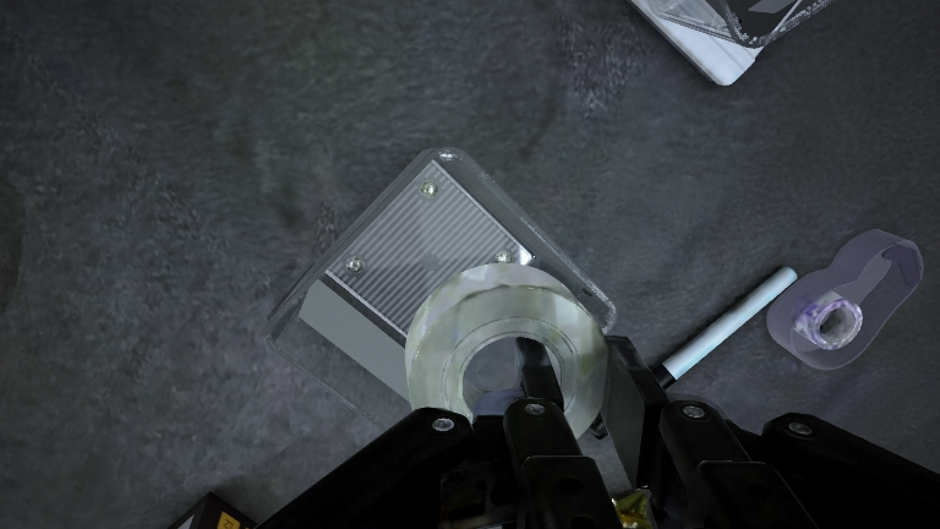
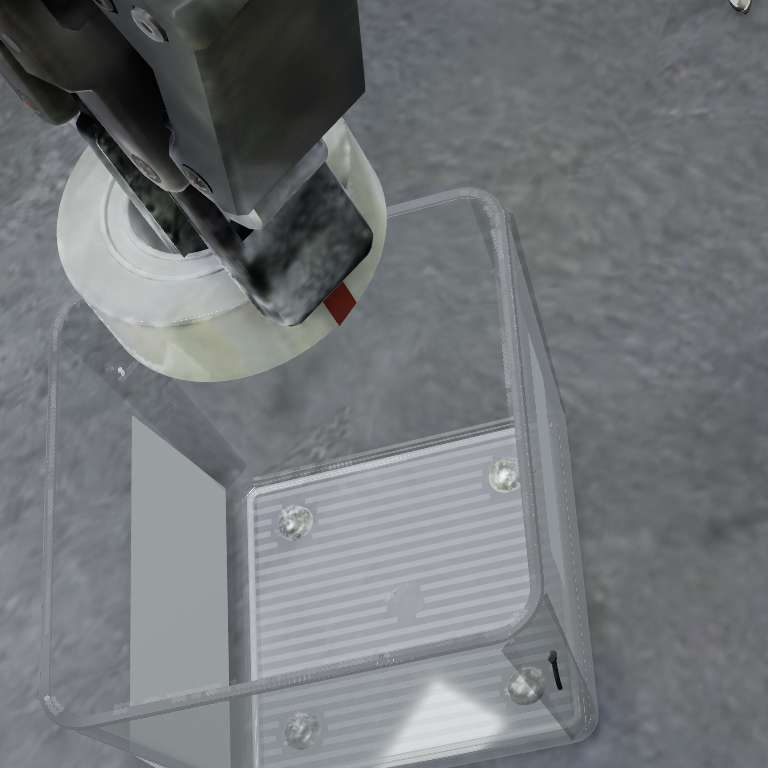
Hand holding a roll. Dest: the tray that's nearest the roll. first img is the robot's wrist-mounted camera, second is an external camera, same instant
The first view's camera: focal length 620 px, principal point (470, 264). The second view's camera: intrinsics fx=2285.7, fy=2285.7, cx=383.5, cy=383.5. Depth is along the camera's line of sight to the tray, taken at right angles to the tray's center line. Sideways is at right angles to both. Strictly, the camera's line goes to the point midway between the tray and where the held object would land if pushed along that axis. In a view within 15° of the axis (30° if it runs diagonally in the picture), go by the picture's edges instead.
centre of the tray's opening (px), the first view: (448, 325)
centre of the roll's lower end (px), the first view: (498, 350)
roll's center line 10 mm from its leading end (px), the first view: (506, 366)
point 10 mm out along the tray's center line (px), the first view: (451, 337)
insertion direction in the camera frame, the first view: [-0.16, -0.33, 0.93]
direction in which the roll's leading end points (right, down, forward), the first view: [-0.15, -0.31, 0.94]
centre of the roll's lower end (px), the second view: (244, 252)
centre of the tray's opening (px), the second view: (274, 448)
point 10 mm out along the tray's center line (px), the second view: (254, 424)
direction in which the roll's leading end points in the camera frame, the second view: [0.34, 0.50, 0.79]
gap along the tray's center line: 54.5 mm
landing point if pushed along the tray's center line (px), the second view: (357, 401)
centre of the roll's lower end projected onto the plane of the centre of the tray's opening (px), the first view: (469, 283)

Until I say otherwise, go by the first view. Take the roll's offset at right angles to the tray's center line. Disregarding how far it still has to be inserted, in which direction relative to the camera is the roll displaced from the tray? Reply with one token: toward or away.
toward

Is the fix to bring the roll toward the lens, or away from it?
Away from the lens, 13.3 mm.

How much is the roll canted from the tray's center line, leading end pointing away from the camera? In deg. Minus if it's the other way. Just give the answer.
1

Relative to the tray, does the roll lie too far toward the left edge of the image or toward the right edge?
It lies too far toward the right edge.

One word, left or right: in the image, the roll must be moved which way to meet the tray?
left
